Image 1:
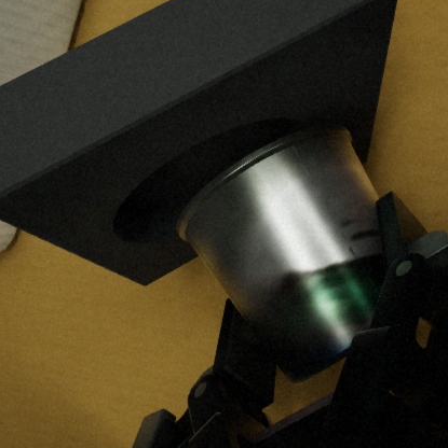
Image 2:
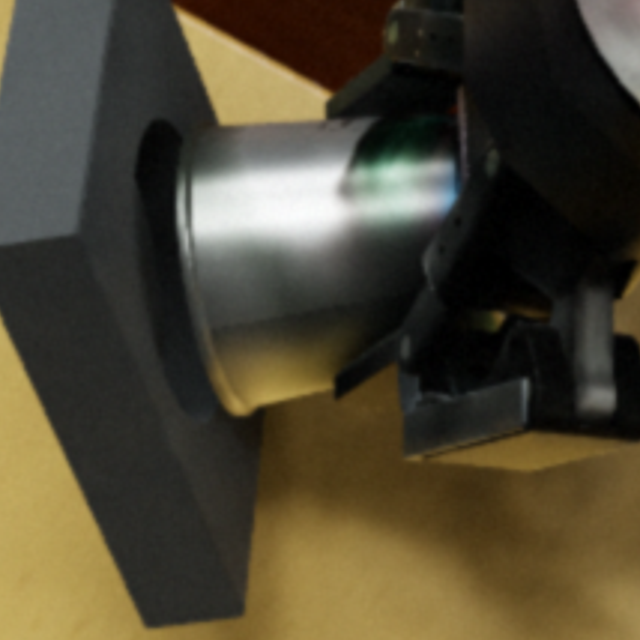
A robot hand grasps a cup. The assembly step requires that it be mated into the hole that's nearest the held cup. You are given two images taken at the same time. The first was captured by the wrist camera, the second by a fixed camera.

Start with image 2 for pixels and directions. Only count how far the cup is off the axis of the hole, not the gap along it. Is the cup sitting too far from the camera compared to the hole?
Yes
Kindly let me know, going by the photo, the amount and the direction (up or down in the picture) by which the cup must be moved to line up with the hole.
Up, 0.8 mm
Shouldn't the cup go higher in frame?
Yes
